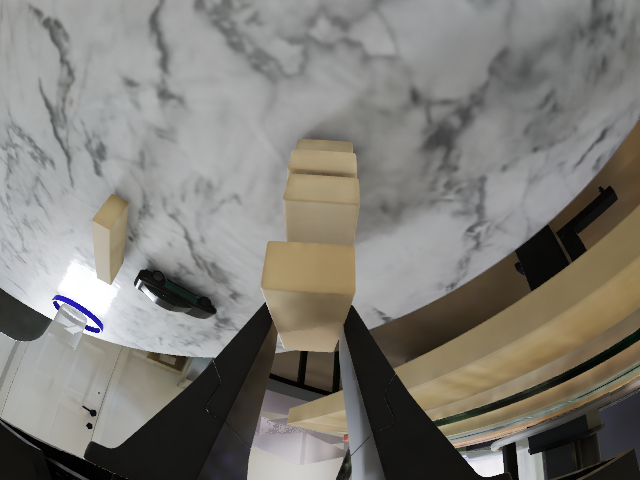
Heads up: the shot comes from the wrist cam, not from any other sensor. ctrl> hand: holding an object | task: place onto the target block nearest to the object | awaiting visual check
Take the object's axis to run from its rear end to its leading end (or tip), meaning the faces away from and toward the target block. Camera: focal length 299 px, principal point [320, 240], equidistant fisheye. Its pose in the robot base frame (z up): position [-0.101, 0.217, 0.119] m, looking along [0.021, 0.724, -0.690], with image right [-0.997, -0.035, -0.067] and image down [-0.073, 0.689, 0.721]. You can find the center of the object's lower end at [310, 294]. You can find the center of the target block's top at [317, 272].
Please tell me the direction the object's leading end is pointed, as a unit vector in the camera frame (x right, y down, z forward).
[0.05, -0.84, 0.54]
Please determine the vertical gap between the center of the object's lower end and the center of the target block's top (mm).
12.9 mm
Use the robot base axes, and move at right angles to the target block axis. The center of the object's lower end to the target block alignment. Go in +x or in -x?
-x
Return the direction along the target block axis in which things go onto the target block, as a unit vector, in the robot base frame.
[0.00, 0.00, -1.00]
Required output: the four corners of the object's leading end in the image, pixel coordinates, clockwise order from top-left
[266, 238], [355, 243], [334, 324], [286, 321]
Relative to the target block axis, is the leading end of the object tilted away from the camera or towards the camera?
towards
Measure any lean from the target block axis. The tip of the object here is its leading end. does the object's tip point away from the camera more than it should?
no
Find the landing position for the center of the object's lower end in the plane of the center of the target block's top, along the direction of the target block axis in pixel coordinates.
[313, 267]
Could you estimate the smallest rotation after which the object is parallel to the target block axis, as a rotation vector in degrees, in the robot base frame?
[11, 1, 0]
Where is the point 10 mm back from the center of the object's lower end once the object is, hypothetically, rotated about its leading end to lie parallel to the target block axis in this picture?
[308, 318]
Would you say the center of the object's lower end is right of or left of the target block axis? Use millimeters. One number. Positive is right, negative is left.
-1.9
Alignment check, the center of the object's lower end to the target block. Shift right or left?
right
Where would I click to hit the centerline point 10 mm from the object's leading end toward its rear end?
[308, 320]
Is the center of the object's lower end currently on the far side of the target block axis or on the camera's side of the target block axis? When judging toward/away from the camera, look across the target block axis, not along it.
camera's side
